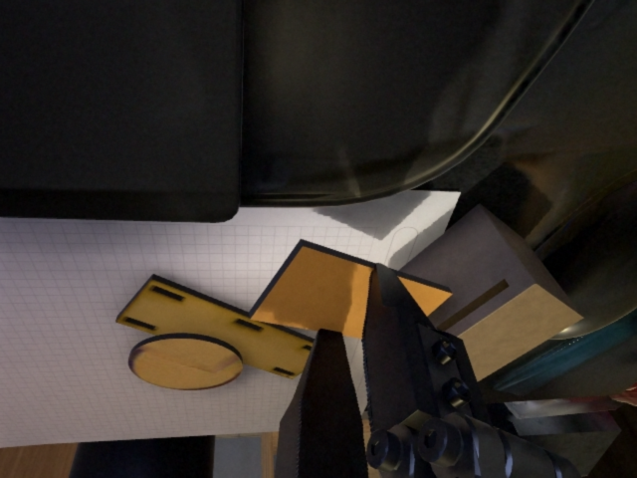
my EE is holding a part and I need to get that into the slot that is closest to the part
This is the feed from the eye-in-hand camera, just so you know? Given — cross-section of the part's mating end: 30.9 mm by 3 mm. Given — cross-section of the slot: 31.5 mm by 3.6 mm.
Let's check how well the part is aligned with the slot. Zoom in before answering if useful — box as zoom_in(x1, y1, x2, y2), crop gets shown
zoom_in(210, 128, 560, 478)
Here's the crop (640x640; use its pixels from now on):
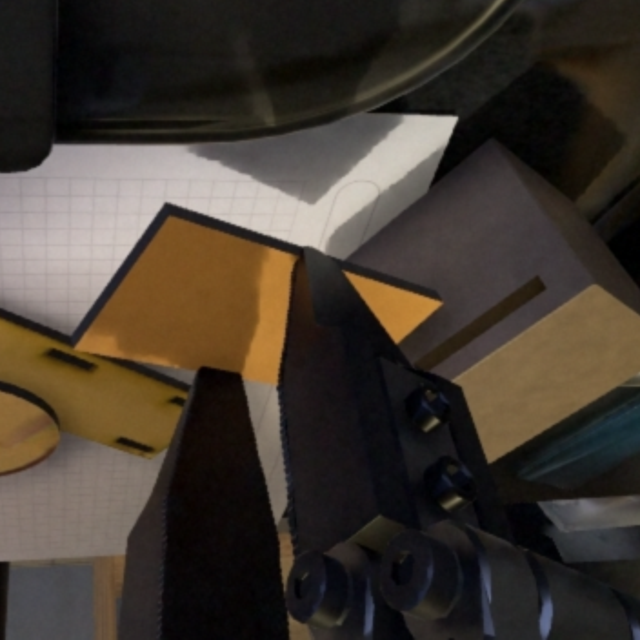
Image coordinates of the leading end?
[388, 345]
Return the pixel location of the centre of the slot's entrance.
[476, 328]
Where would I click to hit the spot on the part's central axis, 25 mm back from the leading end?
[293, 321]
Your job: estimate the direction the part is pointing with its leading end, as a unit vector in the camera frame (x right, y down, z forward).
[0.82, 0.27, 0.51]
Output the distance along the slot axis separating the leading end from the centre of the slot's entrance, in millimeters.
12.1
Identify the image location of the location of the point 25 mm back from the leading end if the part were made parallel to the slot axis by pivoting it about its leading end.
[301, 302]
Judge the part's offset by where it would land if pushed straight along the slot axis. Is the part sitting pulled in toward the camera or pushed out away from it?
Pushed out away from the camera, 6.9 mm.
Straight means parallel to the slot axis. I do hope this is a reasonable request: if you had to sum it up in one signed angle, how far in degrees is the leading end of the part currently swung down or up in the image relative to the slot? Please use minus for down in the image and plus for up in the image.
+9°
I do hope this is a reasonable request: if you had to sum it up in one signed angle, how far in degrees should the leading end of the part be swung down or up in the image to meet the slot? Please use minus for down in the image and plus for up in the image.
-9°
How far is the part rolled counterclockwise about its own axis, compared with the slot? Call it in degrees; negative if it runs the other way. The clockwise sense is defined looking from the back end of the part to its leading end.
2
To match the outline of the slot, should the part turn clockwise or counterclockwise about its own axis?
Clockwise
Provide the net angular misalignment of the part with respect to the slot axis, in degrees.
9
